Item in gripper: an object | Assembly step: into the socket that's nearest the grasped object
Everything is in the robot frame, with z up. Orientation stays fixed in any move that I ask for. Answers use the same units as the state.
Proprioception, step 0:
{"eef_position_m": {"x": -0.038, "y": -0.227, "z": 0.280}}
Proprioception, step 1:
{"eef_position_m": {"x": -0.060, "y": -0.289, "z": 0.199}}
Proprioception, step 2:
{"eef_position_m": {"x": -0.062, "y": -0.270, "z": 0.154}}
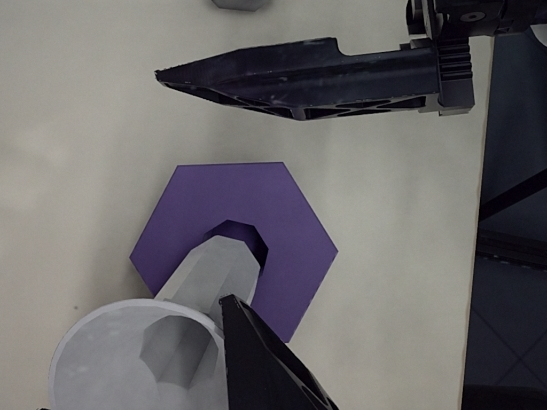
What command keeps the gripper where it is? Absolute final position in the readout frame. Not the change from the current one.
{"x": -0.062, "y": -0.270, "z": 0.154}

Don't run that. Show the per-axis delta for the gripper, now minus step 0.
{"x": -0.024, "y": -0.043, "z": -0.126}
